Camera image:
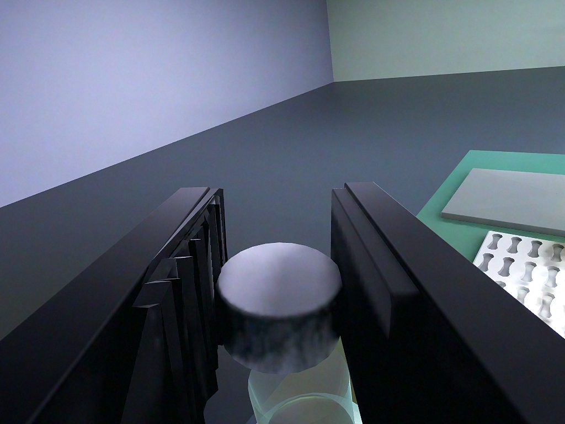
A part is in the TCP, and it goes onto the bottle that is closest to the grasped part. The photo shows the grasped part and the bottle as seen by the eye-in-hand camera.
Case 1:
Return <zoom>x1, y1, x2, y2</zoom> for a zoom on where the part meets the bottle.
<zoom>180, 164, 440, 424</zoom>
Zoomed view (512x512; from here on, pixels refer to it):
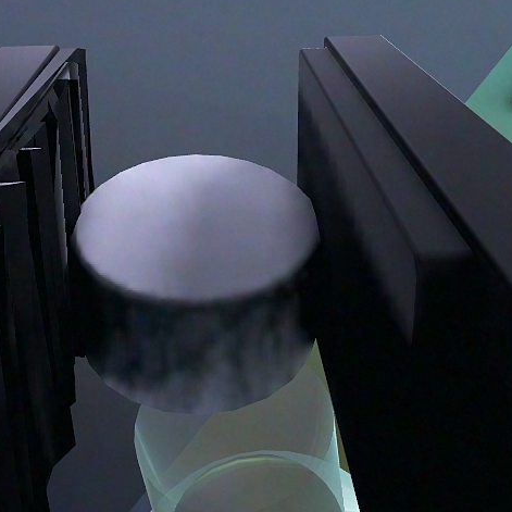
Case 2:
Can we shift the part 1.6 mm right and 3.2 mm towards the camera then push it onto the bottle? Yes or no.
No. Swing the part's top 7.9° left, pivoting on its bottom. Then make that move, and slide it straight on.
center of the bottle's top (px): x=232, y=418
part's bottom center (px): x=198, y=322
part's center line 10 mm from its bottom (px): x=196, y=247
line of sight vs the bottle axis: 40.3°
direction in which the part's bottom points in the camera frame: [0.01, 0.90, 0.44]
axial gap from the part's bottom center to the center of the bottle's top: 11.4 mm
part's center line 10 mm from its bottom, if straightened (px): x=182, y=248
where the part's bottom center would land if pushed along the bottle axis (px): x=214, y=398
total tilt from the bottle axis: 8.1°
